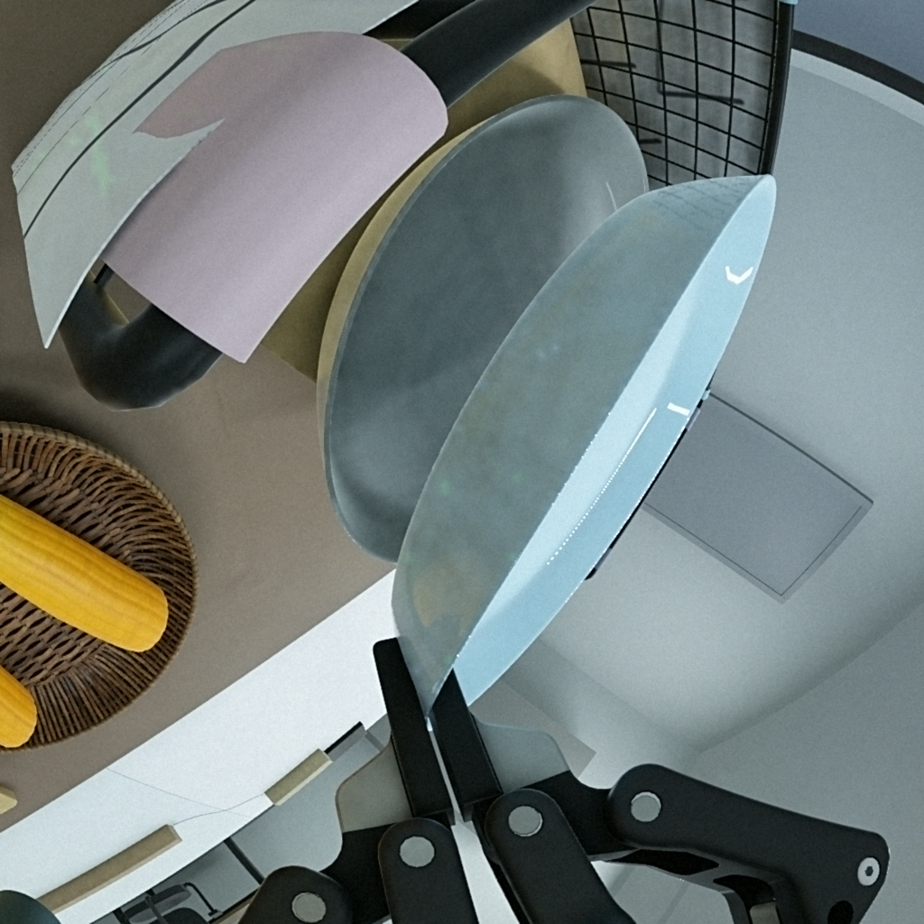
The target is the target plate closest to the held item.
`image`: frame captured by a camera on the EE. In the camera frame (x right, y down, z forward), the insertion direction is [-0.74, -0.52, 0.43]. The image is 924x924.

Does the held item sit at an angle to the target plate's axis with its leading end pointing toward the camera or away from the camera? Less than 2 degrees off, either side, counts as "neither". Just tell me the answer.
neither
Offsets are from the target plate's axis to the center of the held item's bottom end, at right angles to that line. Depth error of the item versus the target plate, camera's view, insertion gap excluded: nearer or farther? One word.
nearer
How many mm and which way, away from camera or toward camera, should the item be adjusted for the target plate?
14.2 mm away from the camera.
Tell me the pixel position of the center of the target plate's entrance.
(539, 356)
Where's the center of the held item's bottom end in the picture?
(578, 439)
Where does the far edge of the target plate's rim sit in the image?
(593, 396)
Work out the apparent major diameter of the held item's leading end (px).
526 px
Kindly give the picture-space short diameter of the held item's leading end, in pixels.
157 px
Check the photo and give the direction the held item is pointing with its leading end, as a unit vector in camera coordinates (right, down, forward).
[-0.74, -0.53, 0.40]
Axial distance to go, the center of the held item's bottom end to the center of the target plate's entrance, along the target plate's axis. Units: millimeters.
31.7 mm
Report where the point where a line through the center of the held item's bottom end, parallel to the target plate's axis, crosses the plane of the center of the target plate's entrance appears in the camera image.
(500, 393)
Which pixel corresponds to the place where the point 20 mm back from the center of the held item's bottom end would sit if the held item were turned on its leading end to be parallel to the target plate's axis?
(631, 473)
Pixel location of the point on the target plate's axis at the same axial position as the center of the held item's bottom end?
(614, 397)
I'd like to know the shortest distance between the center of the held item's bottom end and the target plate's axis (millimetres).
23.0 mm
